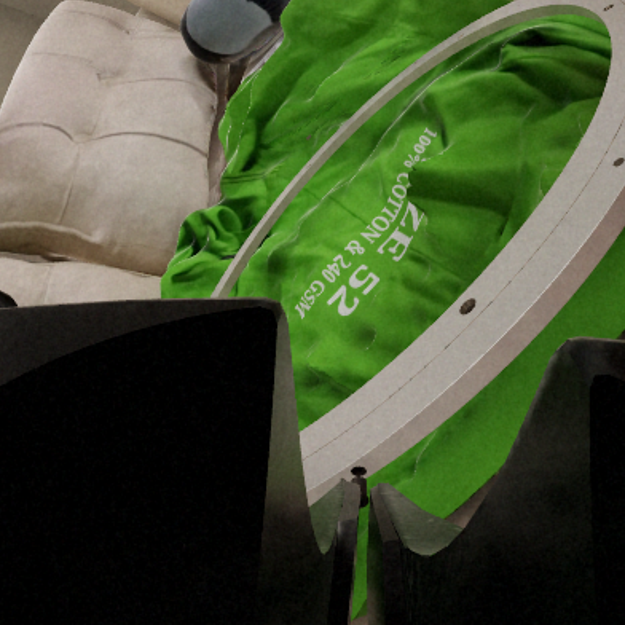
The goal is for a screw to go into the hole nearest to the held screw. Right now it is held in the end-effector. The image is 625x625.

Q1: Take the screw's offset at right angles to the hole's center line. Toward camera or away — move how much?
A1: 6.1 mm away from the camera.

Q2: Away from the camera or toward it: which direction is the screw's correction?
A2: Away from the camera.
